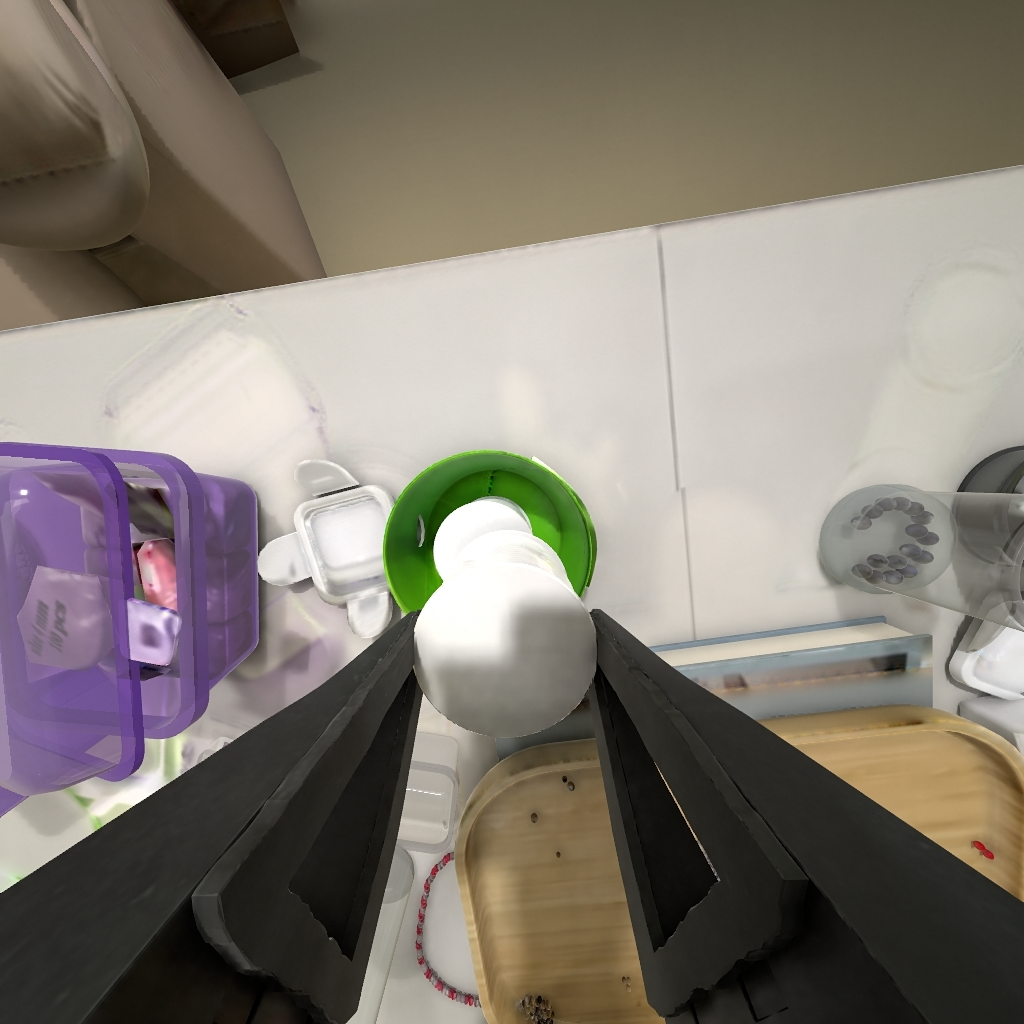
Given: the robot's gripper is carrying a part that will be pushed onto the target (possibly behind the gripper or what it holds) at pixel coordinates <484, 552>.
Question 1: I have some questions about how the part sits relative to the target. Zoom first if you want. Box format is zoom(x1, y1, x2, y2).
zoom(340, 430, 640, 730)
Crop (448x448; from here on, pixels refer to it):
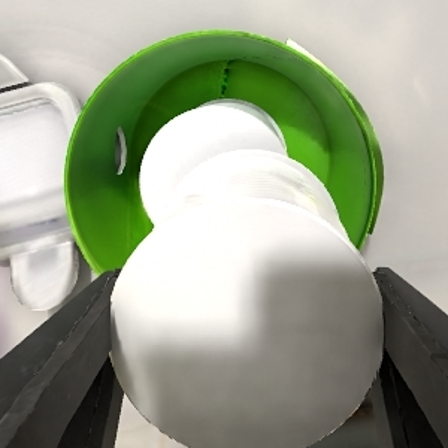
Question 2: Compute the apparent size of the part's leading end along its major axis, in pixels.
179 px
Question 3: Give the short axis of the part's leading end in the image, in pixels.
170 px
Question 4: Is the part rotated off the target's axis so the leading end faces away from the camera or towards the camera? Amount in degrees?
towards, 1°
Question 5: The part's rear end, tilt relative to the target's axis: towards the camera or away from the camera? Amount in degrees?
away, 1°
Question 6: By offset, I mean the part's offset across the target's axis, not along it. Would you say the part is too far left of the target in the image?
No
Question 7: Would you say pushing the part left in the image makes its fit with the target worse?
No
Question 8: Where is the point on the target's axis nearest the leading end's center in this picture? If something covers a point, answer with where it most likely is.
(207, 202)
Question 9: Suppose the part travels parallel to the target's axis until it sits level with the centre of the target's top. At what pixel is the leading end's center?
(253, 213)
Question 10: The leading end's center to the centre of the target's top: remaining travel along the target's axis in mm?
Unclear when looking along the axis: probably 14 to 30 mm. A look from the side would settle it.
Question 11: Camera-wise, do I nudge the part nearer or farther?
nearer
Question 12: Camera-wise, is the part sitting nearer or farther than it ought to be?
farther
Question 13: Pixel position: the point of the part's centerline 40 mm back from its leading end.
(247, 317)
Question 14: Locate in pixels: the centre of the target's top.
(216, 183)
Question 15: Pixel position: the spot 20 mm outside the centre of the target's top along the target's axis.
(208, 200)
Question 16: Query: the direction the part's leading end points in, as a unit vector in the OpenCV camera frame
[0.00, -0.13, 0.99]
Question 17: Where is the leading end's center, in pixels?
(250, 236)
